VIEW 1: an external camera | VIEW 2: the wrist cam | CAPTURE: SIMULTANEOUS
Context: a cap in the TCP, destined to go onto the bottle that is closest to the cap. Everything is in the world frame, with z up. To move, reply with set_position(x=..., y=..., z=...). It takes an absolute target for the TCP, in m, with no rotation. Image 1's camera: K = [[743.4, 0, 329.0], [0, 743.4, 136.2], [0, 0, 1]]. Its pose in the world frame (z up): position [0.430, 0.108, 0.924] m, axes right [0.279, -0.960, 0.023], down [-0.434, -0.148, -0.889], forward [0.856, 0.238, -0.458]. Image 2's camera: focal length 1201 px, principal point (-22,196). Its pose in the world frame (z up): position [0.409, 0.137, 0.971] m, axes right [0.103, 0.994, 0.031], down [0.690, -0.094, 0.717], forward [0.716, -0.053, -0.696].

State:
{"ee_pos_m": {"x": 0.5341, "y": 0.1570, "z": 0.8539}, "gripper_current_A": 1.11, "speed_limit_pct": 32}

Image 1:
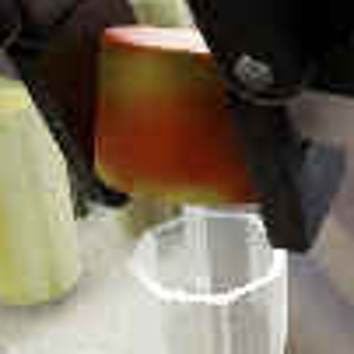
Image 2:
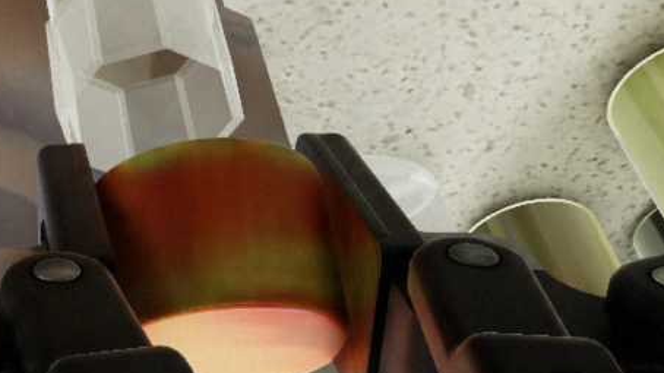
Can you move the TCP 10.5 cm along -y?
set_position(x=0.5341, y=0.0520, z=0.8539)
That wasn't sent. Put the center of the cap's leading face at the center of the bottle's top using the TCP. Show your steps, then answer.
Now at {"x": 0.5341, "y": 0.1570, "z": 0.8539}
Move by {"x": -0.0061, "y": -0.0055, "z": -0.0095}
x: 0.5341 - 0.0061 = 0.5280
y: 0.1570 - 0.0055 = 0.1515
z: 0.8539 - 0.0095 = 0.8444
Final answer: set_position(x=0.5280, y=0.1515, z=0.8444)
